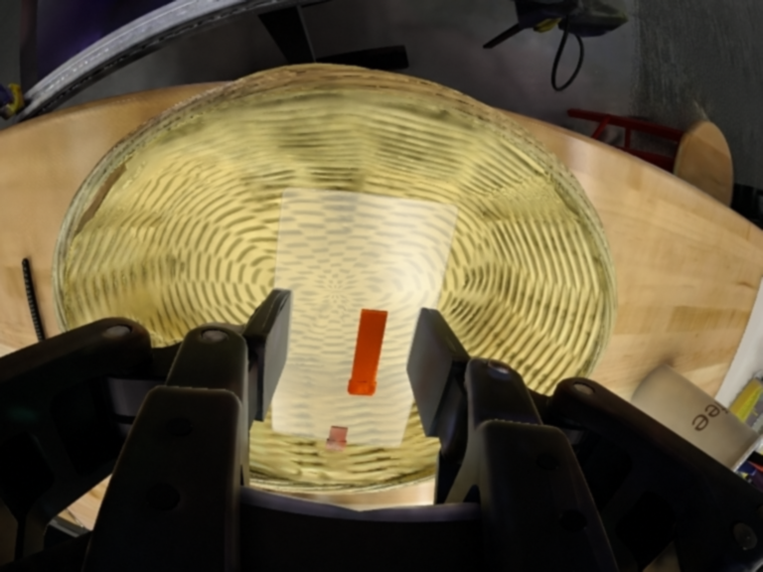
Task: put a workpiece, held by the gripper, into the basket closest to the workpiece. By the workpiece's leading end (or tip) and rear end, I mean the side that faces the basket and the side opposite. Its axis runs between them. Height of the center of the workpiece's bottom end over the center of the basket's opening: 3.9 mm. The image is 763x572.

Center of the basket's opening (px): (331, 359)
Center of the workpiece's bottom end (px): (350, 338)
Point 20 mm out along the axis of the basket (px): (330, 400)
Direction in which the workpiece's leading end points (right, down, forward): [-0.11, -0.31, 0.94]
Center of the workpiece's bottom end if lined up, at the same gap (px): (331, 366)
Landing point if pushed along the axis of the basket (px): (350, 332)
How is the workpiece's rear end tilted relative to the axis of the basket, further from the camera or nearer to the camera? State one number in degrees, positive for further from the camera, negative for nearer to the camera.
-5.0
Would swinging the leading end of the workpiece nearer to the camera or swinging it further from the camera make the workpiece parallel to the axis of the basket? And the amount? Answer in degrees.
Nearer, 5.0°
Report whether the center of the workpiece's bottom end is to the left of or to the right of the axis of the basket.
Right
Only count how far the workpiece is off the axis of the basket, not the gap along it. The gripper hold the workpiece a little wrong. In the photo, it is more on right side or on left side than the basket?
Right side
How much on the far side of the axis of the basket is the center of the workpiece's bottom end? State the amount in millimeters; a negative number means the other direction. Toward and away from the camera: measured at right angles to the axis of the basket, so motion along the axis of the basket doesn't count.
-11.1
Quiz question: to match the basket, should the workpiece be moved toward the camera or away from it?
Away from it
